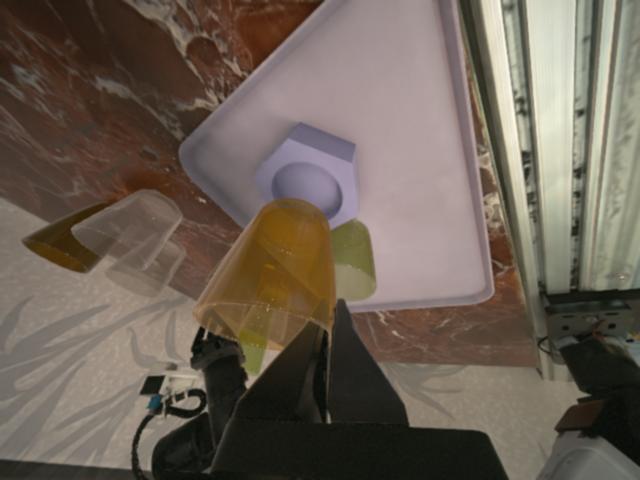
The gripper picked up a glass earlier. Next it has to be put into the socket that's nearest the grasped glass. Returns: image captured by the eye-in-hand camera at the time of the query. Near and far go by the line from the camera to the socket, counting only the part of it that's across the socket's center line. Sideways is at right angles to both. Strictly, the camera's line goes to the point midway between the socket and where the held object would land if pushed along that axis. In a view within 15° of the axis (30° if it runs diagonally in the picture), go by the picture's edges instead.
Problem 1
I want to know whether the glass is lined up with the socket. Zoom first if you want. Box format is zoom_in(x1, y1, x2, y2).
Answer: zoom_in(190, 90, 480, 380)
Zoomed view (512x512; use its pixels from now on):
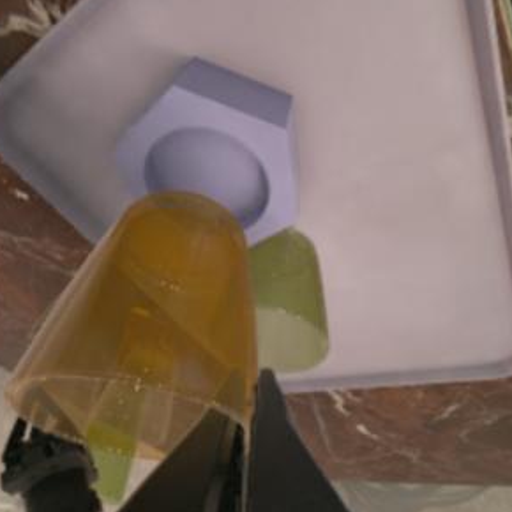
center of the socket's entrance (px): x=205, y=188
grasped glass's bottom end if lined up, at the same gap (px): x=190, y=225
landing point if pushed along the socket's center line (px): x=200, y=199
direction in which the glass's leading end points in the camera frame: [0.10, -0.75, 0.65]
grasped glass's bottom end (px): x=185, y=236
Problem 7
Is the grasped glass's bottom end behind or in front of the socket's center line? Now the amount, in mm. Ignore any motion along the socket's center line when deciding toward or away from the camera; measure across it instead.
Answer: behind, 8.8 mm
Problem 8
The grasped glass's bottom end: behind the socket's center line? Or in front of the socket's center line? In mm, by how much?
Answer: behind, 8.8 mm
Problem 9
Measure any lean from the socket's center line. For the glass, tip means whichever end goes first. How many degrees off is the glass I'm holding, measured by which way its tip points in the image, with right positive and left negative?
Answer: -6°
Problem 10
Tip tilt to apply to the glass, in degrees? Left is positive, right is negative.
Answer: -6°
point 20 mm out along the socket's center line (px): x=195, y=211
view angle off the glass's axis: 46°
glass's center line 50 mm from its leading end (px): x=162, y=322
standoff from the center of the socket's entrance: 30.7 mm
